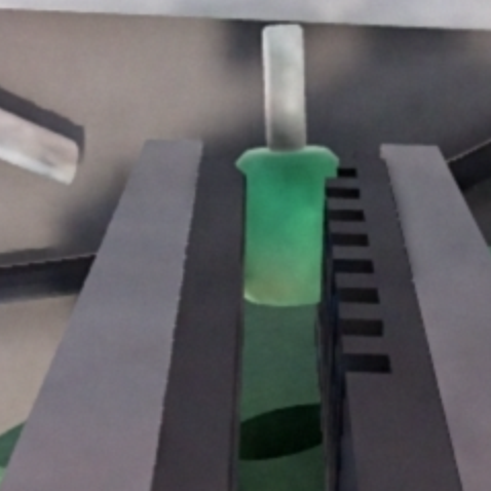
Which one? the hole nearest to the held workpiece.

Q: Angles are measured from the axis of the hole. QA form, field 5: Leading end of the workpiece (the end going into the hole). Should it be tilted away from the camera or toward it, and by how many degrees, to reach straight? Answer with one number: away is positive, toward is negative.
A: 3°
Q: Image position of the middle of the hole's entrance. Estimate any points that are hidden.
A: (283, 431)
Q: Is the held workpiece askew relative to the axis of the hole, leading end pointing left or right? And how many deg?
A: Left, 11 degrees
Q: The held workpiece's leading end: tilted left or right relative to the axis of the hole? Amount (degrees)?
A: Left, 11 degrees
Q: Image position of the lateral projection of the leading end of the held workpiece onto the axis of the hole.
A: (255, 317)
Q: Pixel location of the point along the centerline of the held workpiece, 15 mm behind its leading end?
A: (283, 52)
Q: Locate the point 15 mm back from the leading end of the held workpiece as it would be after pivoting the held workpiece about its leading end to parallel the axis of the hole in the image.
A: (234, 61)
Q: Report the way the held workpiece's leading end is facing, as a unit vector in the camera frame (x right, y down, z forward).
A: [0.04, 0.96, 0.29]
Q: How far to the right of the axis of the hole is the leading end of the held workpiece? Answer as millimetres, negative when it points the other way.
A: 2.5
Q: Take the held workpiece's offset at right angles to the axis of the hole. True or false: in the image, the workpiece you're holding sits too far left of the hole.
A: False
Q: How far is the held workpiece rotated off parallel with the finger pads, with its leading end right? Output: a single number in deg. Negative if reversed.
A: 4
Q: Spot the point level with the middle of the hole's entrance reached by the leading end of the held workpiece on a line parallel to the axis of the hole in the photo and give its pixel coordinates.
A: (317, 406)
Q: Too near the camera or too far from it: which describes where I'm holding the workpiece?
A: Too far from it.
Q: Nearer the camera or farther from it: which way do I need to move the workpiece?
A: Nearer the camera.
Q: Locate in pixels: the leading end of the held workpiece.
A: (291, 295)
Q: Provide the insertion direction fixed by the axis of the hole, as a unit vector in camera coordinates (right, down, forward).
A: [0.24, 0.91, 0.34]
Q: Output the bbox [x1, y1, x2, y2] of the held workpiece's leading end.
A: [236, 284, 345, 307]
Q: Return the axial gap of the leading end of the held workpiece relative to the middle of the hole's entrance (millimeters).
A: 7.7 mm
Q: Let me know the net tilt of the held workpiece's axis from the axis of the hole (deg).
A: 12 degrees
